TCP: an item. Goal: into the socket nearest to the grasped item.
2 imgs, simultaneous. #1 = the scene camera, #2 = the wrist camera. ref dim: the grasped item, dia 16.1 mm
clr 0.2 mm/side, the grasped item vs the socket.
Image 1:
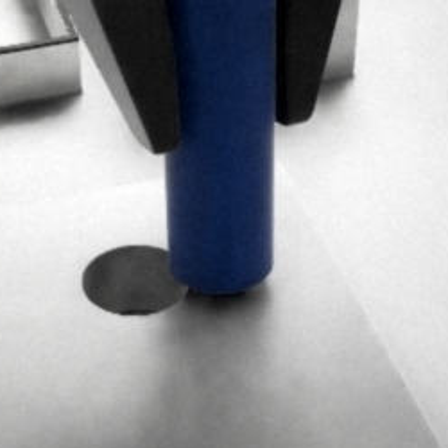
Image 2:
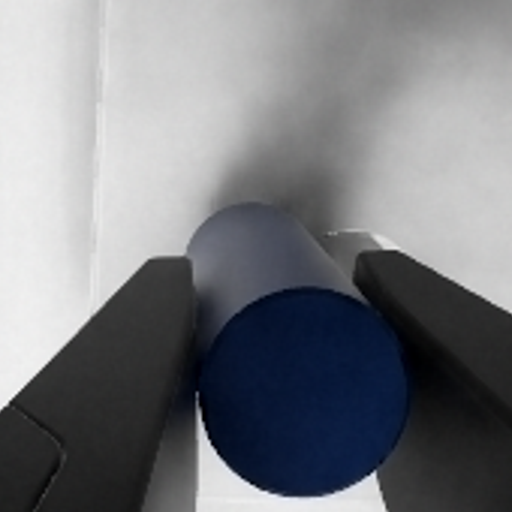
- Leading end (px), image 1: (220, 264)
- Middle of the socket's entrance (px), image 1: (135, 279)
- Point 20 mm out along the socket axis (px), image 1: (131, 176)
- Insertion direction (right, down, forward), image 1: [0.06, 0.73, 0.69]
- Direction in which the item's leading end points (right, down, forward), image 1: [0.08, 0.78, 0.63]
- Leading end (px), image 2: (250, 269)
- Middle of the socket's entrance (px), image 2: (352, 300)
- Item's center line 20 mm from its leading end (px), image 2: (267, 307)
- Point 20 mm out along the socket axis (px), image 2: (385, 326)
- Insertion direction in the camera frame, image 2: [-0.06, 0.03, 1.00]
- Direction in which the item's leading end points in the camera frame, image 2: [-0.06, -0.05, 1.00]
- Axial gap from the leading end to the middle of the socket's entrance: 2.9 mm
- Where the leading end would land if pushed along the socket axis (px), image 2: (248, 267)
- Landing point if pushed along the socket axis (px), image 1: (220, 278)
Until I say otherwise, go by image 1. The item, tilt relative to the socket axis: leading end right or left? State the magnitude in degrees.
1 deg right
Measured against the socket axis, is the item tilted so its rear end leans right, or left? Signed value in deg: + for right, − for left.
-1
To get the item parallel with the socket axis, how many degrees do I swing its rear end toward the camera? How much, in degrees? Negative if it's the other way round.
4
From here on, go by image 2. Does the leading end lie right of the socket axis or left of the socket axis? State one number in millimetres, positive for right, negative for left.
-12.6
